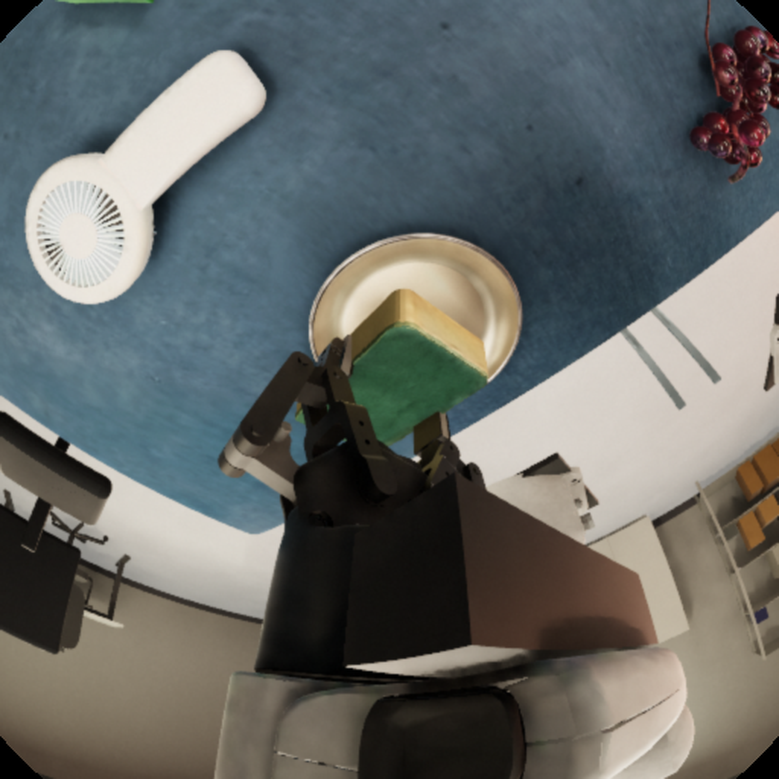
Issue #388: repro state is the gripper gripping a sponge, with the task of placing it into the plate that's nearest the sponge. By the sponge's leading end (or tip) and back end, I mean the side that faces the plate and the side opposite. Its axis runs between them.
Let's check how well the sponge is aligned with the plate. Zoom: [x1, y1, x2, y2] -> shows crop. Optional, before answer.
[170, 60, 640, 530]
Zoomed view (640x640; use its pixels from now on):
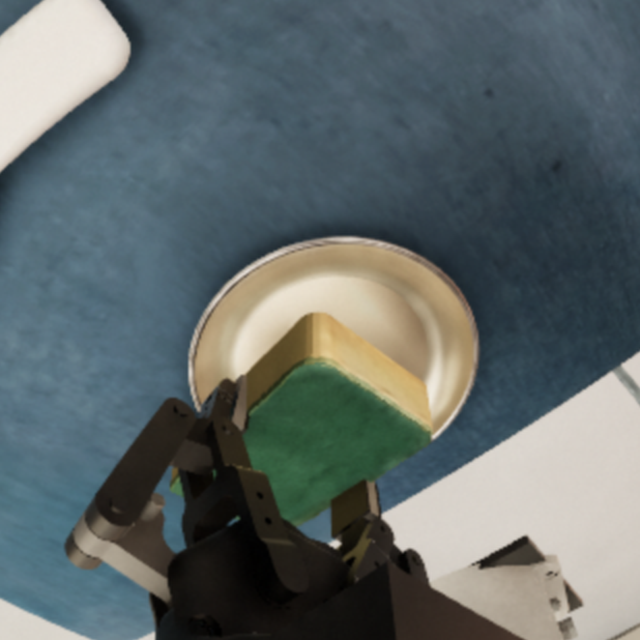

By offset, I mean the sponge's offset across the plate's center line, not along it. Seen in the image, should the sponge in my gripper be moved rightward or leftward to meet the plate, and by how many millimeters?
Rightward, 22.4 mm

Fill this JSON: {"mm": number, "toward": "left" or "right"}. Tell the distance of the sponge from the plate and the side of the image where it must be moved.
{"mm": 22.4, "toward": "right"}

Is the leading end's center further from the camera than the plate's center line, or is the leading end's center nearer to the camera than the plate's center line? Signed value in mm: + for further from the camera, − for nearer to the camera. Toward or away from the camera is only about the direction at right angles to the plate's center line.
8.1

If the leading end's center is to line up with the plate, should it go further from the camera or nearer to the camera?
nearer

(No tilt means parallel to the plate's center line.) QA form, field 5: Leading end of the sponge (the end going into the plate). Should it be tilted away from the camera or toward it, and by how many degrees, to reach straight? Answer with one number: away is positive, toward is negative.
7°

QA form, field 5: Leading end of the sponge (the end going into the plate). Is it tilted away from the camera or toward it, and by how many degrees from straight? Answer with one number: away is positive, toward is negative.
-7°

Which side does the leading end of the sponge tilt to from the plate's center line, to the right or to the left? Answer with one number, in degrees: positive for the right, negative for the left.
6

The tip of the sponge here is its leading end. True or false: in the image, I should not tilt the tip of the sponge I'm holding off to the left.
False

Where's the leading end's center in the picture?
(295, 417)

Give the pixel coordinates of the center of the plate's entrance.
(338, 379)

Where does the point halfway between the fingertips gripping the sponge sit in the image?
(296, 435)

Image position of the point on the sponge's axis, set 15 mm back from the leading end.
(294, 442)

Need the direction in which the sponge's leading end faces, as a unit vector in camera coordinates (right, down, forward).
[0.02, -0.79, 0.62]

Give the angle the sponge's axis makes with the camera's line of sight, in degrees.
48

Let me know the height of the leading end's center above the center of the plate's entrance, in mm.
12.7

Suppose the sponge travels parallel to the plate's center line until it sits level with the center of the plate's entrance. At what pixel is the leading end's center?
(293, 400)
